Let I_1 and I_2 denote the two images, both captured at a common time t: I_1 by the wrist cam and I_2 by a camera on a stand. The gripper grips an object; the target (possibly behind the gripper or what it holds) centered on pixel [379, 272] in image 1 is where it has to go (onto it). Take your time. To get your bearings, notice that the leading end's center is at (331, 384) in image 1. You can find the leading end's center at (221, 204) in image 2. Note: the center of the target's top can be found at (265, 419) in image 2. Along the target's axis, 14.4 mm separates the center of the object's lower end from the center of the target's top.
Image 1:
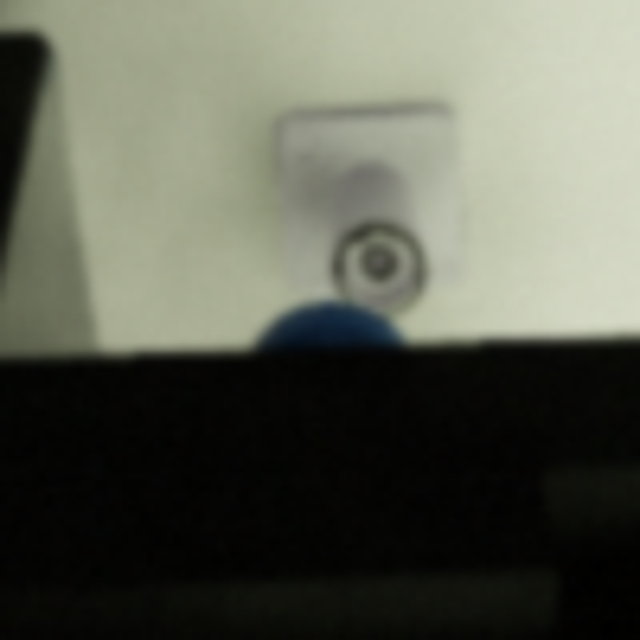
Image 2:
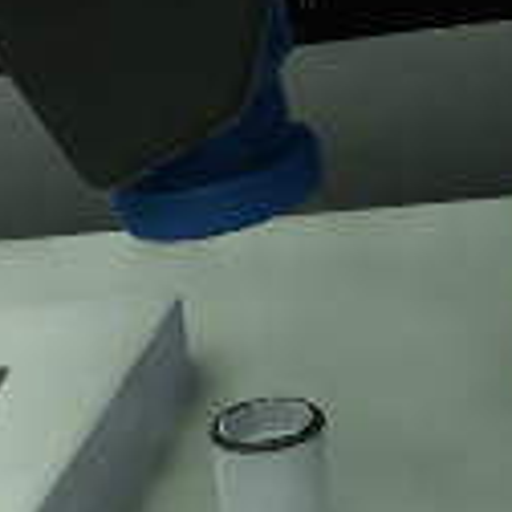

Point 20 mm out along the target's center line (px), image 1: (392, 385)
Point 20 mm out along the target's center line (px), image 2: (230, 138)
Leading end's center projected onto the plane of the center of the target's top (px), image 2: (246, 392)
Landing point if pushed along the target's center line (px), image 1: (327, 303)
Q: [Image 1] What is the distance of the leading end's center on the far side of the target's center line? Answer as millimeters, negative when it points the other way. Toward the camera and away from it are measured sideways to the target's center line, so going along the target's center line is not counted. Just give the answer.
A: 2.4
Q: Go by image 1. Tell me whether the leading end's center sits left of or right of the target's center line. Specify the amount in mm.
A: 4.9 mm left
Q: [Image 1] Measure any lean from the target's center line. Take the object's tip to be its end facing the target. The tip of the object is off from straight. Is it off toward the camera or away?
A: toward
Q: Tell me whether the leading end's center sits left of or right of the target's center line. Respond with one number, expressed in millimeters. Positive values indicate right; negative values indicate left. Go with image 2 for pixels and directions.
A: -1.2
